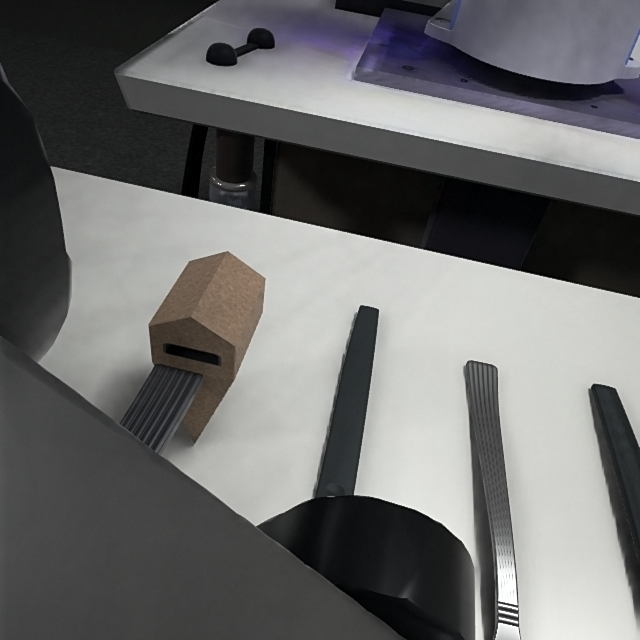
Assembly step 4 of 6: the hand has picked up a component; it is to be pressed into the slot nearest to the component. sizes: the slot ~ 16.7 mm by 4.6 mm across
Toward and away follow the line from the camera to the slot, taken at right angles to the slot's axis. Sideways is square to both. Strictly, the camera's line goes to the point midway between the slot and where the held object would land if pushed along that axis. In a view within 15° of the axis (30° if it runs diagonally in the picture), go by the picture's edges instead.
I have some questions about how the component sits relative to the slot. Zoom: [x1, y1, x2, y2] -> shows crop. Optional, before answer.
[80, 290, 260, 470]
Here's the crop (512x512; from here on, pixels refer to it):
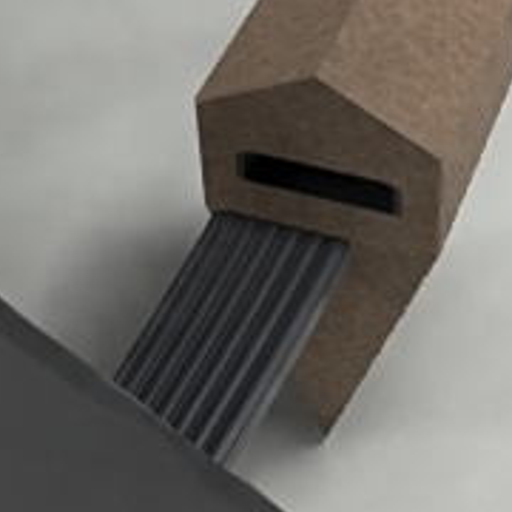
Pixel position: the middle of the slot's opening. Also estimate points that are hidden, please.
[318, 182]
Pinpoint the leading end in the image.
[287, 226]
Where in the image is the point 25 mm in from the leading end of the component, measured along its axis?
[177, 404]
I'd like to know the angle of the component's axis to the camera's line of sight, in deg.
51°
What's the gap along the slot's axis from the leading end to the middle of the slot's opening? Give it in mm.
3.9 mm
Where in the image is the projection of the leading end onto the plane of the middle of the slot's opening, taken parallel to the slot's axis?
[300, 200]
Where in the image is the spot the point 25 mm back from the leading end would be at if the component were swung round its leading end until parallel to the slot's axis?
[188, 413]
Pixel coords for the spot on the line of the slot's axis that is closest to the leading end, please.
[305, 207]
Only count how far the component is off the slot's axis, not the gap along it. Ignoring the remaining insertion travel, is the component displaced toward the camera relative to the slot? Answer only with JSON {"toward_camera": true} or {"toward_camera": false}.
{"toward_camera": false}
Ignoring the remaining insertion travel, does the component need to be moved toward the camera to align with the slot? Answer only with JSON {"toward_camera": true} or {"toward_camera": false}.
{"toward_camera": true}
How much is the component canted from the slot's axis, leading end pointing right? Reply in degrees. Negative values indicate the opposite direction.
3
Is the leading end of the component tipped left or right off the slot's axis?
Right
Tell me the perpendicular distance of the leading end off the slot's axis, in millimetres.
4.1 mm
